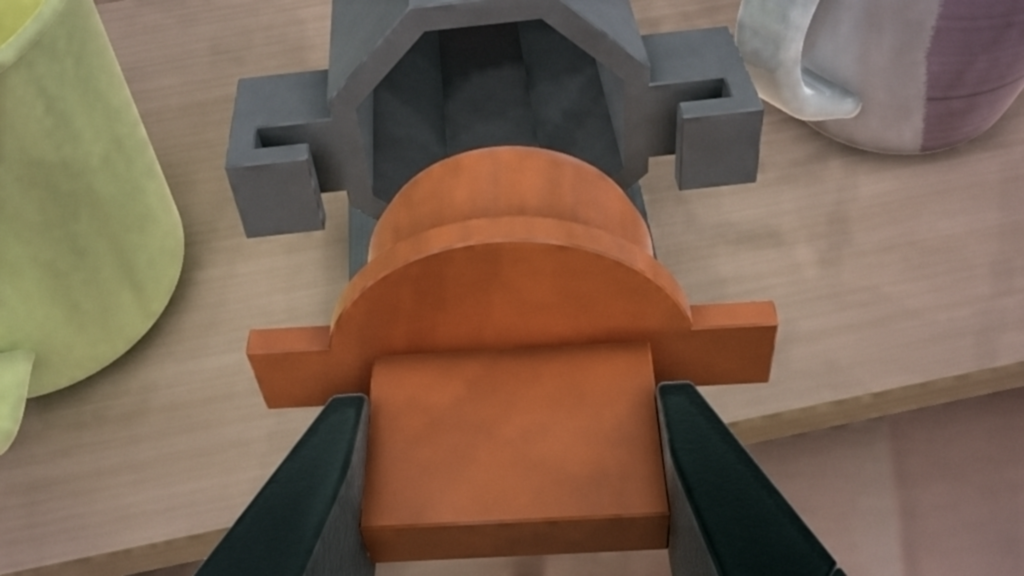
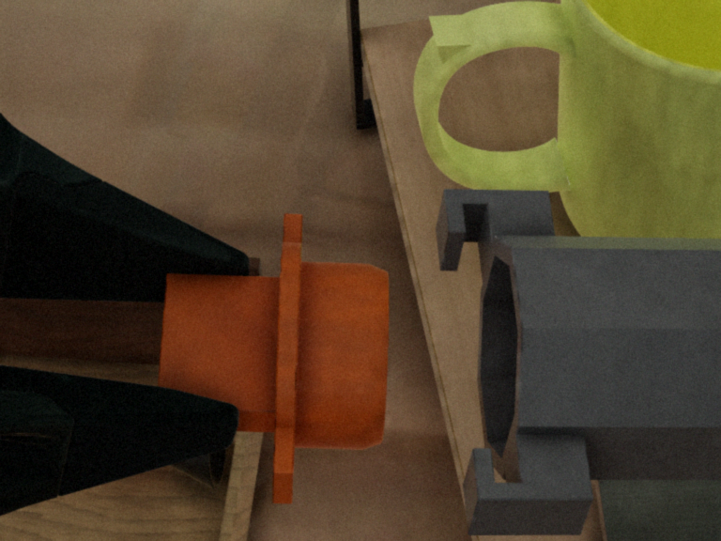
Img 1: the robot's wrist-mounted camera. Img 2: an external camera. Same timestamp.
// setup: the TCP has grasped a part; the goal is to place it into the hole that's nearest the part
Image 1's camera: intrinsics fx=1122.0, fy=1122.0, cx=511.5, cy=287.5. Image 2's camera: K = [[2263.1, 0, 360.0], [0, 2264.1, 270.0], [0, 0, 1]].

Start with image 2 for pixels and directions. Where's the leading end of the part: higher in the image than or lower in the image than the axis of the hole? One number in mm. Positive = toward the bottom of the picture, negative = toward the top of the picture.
0

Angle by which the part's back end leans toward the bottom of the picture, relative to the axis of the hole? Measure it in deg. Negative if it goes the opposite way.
-1

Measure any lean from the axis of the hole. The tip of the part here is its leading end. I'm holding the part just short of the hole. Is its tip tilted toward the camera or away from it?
Toward the camera.

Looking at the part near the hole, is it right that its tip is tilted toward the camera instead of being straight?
Yes
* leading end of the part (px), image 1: [510, 243]
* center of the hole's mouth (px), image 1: [494, 139]
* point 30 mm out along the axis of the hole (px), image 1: [511, 272]
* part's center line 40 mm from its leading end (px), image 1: [515, 493]
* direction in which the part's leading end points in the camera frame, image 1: [-0.02, -0.74, 0.67]
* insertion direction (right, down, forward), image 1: [-0.09, -0.69, 0.72]
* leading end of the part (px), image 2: [384, 357]
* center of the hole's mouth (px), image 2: [498, 356]
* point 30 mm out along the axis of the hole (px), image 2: [355, 354]
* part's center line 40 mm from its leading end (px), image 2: [191, 350]
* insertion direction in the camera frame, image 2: [0.99, 0.01, 0.12]
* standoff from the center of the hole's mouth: 24 mm
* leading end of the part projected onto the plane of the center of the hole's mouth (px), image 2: [498, 358]
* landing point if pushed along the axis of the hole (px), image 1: [496, 141]

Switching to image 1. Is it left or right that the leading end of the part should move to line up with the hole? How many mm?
0 mm
